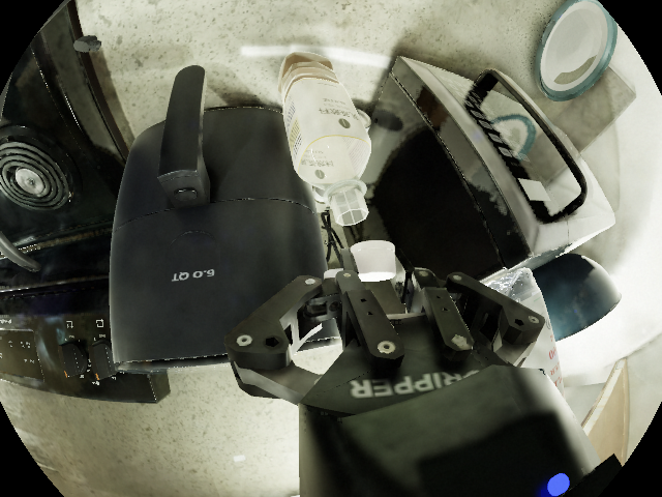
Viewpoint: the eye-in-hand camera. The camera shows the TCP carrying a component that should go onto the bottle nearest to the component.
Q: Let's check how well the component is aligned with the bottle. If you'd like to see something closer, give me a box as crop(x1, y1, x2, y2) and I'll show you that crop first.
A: crop(290, 190, 400, 300)
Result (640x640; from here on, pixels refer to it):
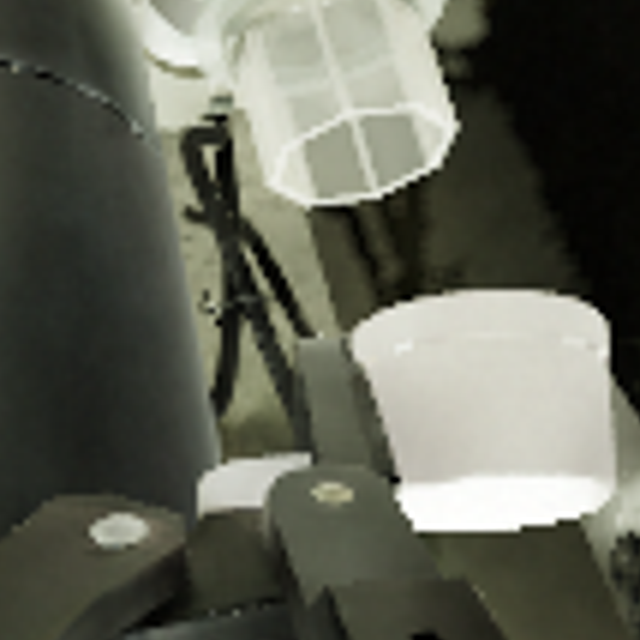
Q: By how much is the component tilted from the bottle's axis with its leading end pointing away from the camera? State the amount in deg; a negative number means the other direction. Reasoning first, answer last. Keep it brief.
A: If it were straight, the component would be seen about 71° from end-on
It's seen about 72° from end-on
Its back end leans 72 - 71 = 1° further from the camera, so its leading end points nearer to the camera
Final answer: -1
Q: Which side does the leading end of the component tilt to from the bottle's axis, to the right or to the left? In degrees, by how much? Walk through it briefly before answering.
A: Leading end at (478, 334)
10 mm back along its center line: (483, 420)
If it were straight, that would be at (503, 416)
The difference has a component of 20.1 px to the left
At about 8.94 px/mm, that's 20.1 / 8.94 = 2.2 mm
Its back end leans asin(2.2 / 10) = 13° that way, so its leading end points to the right
Final answer: right, 13°
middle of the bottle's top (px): (362, 157)
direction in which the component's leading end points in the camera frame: [-0.01, -0.95, 0.31]
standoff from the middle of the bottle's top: 25.2 mm
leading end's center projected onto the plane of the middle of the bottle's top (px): (417, 143)
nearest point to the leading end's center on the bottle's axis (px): (420, 349)
